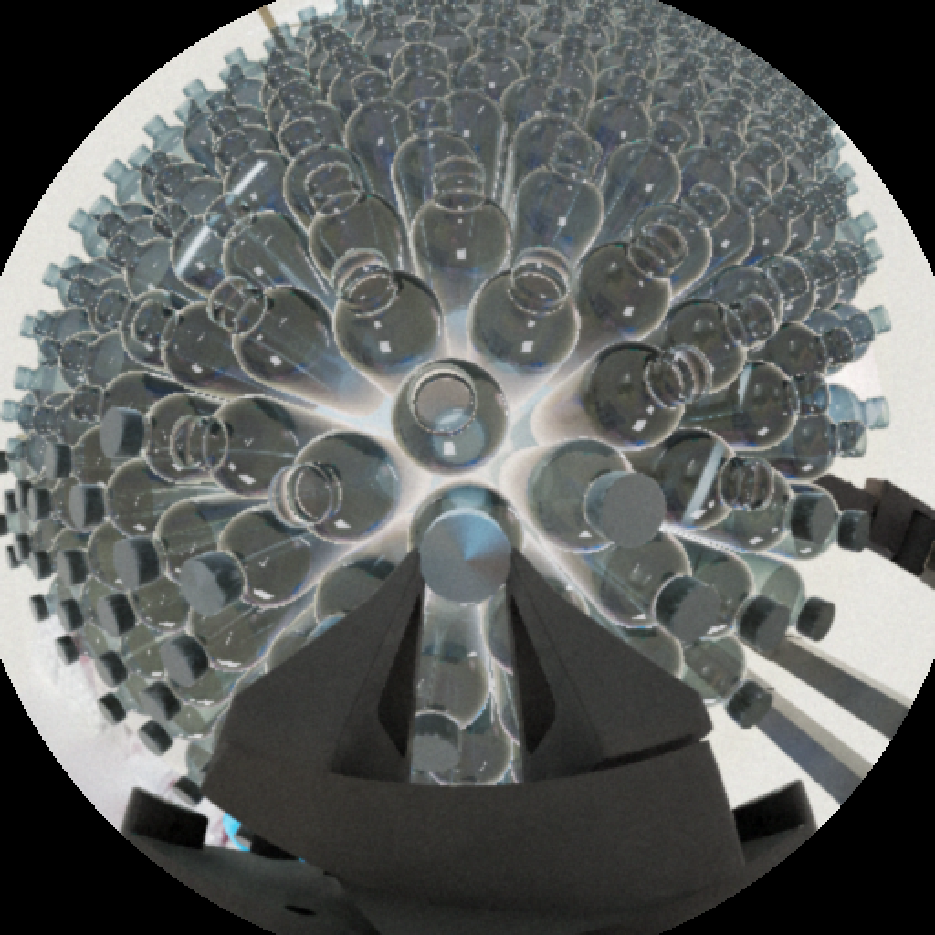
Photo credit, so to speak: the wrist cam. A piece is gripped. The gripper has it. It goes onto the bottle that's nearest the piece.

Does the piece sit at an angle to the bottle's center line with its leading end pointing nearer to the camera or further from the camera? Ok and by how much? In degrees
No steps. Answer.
Further, 2°
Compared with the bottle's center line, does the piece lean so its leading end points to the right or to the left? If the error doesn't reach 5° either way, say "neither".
neither
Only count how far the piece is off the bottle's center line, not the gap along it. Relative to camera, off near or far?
Near
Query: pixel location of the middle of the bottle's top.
(465, 576)
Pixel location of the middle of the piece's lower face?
(464, 548)
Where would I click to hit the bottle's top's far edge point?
(464, 606)
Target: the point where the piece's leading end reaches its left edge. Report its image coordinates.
(423, 546)
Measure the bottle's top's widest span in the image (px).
68 px
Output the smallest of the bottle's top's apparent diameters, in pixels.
62 px
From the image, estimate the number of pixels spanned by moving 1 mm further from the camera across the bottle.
2.6
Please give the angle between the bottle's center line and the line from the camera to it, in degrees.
19°
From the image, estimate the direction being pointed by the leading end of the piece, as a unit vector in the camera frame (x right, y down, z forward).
[-0.01, 0.01, 1.00]
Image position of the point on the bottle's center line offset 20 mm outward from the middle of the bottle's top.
(464, 596)
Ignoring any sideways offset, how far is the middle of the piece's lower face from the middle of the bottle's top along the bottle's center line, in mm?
4.6 mm
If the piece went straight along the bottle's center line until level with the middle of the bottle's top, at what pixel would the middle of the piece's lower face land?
(465, 545)
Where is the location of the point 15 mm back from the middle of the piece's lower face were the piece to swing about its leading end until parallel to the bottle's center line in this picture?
(464, 560)
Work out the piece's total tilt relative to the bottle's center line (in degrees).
2°
